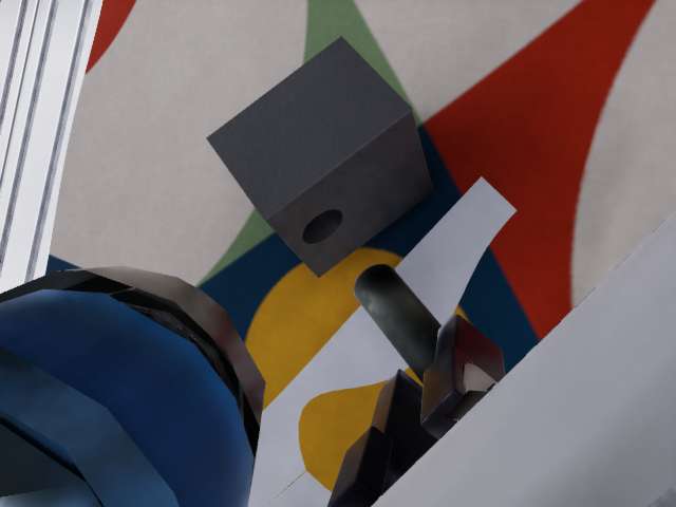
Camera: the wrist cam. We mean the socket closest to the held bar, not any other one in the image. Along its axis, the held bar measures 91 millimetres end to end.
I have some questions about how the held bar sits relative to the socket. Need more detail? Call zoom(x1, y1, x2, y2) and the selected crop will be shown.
zoom(270, 210, 520, 460)
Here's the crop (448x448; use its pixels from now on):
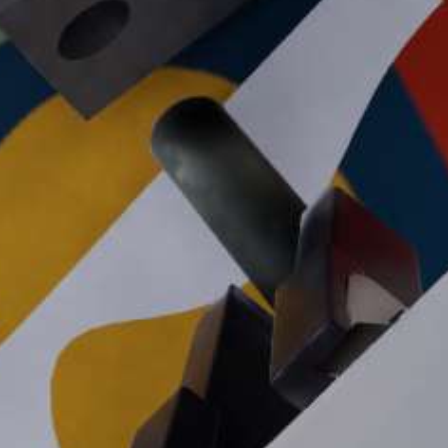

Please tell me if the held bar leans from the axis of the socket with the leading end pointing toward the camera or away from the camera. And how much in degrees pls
away, 5°

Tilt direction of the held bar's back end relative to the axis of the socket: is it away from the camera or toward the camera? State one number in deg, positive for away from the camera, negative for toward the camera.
-5

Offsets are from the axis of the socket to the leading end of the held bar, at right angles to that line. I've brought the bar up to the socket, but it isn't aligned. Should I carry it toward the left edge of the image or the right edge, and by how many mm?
The left edge, 2.1 mm

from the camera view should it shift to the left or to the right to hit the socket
to the left

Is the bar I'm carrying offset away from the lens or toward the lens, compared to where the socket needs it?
It's offset toward the lens.

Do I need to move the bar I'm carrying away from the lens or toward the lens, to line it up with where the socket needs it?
I need to move it away from the lens.

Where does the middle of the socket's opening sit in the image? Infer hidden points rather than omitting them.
(94, 30)

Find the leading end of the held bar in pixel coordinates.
(173, 114)

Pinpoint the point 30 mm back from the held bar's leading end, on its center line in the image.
(272, 236)

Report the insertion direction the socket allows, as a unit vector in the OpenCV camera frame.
[-0.55, -0.72, 0.43]

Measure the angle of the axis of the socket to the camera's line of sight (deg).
61°

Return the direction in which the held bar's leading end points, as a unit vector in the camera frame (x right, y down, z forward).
[-0.53, -0.67, 0.52]

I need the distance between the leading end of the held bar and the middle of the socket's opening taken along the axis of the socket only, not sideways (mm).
24.9 mm

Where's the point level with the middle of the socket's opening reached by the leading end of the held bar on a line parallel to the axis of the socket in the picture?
(100, 19)
